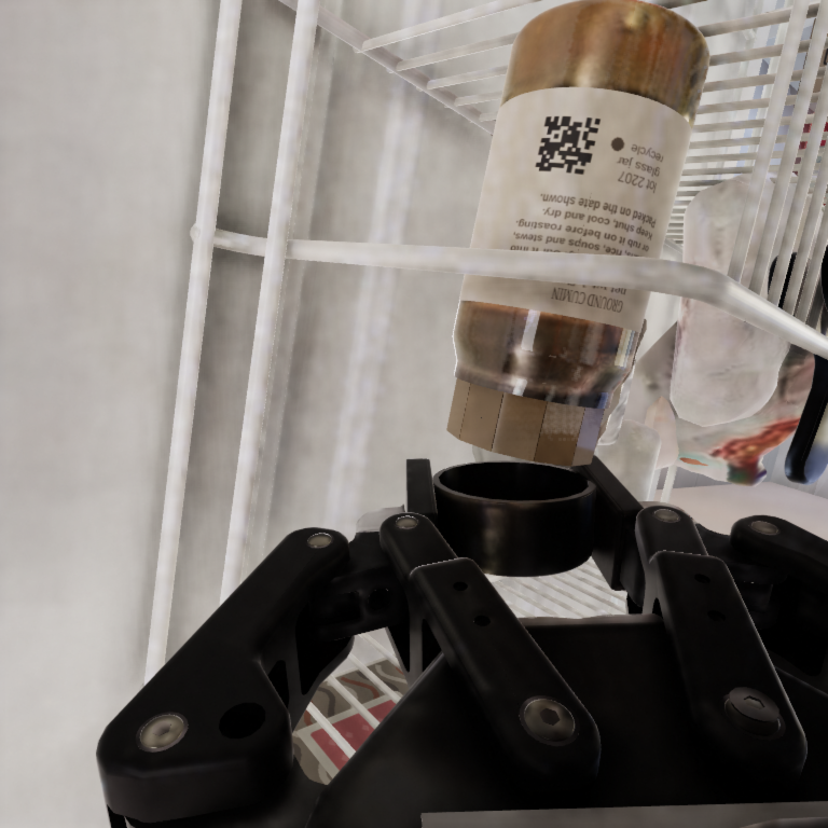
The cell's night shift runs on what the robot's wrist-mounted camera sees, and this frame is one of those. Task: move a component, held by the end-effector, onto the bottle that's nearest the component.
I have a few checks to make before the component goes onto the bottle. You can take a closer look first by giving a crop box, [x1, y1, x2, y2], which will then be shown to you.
[420, 360, 660, 600]
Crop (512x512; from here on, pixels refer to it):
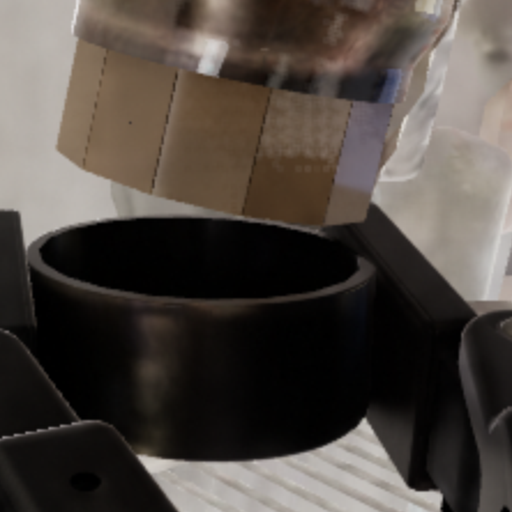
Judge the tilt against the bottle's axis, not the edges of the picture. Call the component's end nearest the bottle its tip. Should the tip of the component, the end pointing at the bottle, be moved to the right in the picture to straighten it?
Yes
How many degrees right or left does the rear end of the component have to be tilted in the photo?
11° left.
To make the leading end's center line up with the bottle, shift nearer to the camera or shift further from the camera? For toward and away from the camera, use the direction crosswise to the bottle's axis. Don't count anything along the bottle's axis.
nearer
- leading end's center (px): [196, 253]
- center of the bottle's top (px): [208, 179]
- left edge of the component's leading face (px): [25, 244]
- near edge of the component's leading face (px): [186, 304]
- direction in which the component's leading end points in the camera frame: [-0.01, -0.99, -0.15]
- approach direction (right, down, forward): [0.18, -0.97, -0.16]
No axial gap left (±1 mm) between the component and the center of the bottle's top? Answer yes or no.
no
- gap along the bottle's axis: 10.2 mm
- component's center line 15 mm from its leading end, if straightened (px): [171, 362]
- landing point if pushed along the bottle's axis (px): [212, 176]
